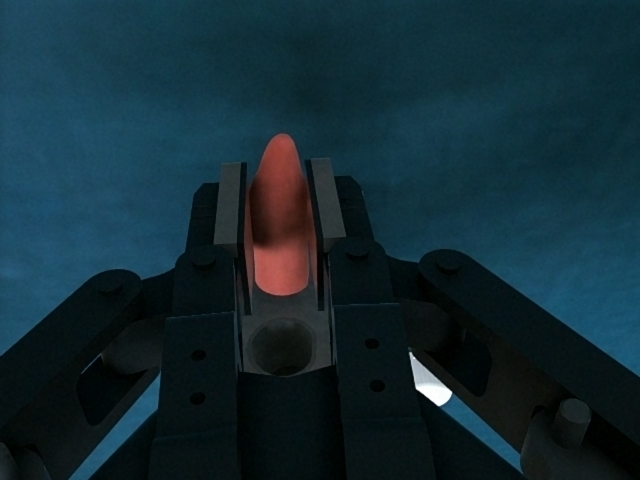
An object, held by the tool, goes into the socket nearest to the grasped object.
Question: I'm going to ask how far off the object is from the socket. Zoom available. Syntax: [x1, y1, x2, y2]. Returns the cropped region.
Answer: [160, 100, 530, 470]
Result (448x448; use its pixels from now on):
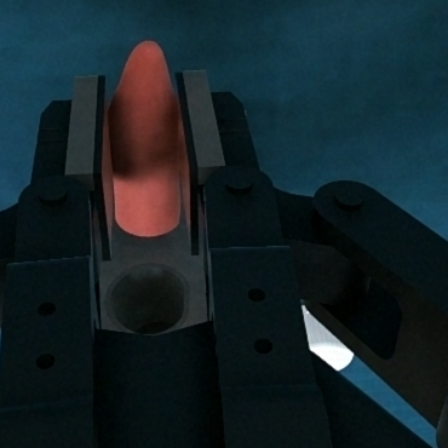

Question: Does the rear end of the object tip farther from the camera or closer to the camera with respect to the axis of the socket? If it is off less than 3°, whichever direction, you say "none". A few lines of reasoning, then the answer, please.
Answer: If it were straight, the object would be seen about 37° from end-on
It's seen about 49° from end-on
Its rear end leans 49 - 37 = 12° farther from the camera, so its leading end points closer to the camera
=> Farther

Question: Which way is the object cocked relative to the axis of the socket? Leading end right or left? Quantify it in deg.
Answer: Left, 6°

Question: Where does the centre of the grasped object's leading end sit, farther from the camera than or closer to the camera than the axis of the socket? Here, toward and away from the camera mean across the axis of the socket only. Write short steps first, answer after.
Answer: Leading end at [148, 214], socket at [148, 300]
Gap along the axis ≈ 19.1 mm
Pushed straight in, it lands at [156, 258]
Its miss has a component of 39.8 px farther from the camera
Scale that way ≈ 3.4 px/mm
Offset = 39.8 / 3.4 = 11.7 mm
=> Farther

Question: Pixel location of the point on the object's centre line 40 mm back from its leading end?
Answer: [143, 68]

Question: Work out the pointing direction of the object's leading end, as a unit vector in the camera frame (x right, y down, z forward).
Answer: [-0.01, 0.79, 0.61]

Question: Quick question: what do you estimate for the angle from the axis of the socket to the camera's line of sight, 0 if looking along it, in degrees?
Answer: 31°

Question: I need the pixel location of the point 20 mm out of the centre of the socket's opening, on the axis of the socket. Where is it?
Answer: [139, 256]
